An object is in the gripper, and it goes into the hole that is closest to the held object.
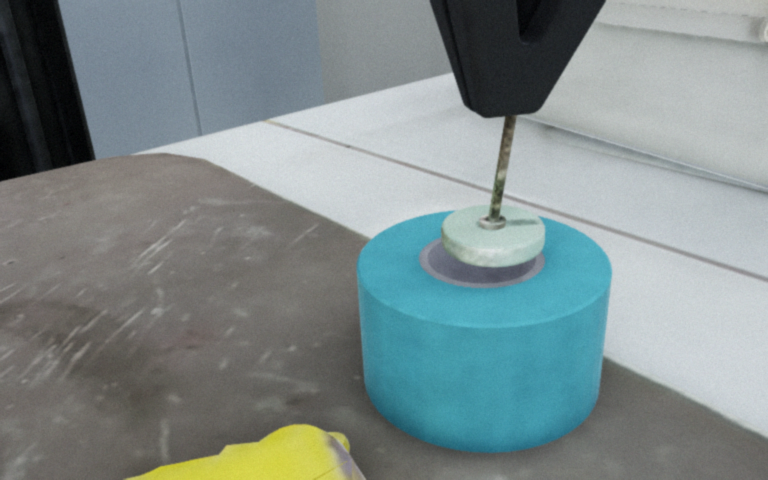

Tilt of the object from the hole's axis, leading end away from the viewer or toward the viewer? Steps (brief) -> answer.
Leading end at (492, 243)
20 mm back along its center line: (493, 160)
If it were straight, that would be at (494, 159)
The difference has a component of 1.1 px toward the viewer
At about 1.53 px/mm, that's 1.1 / 1.53 = 0.7 mm
Its top leans asin(0.7 / 20) = 2° that way, so its leading end points away from the viewer
Answer: Away
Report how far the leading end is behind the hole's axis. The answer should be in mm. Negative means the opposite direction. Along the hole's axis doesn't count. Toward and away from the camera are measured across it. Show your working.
Leading end at (492, 243), hole at (481, 257)
Gap along the axis ≈ 5.4 mm
Pushed straight in, it lands at (491, 264)
Its miss has a component of 7.1 px toward the viewer
Scale that way ≈ 1.97 px/mm
Offset = 7.1 / 1.97 = 3.6 mm
Answer: -3.6
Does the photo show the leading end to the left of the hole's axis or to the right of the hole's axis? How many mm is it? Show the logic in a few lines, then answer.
Leading end at (492, 243), hole at (481, 257)
Gap along the axis ≈ 5.4 mm
Pushed straight in, it lands at (491, 264)
Its miss has a component of 10.7 px to the right
Scale that way ≈ 4.35 px/mm
Offset = 10.7 / 4.35 = 2.5 mm
Answer: Right, 2.5 mm
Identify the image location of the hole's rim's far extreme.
(482, 234)
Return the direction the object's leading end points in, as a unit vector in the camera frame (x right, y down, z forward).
[0.06, 0.89, 0.46]
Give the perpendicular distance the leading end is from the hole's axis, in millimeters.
4.4 mm
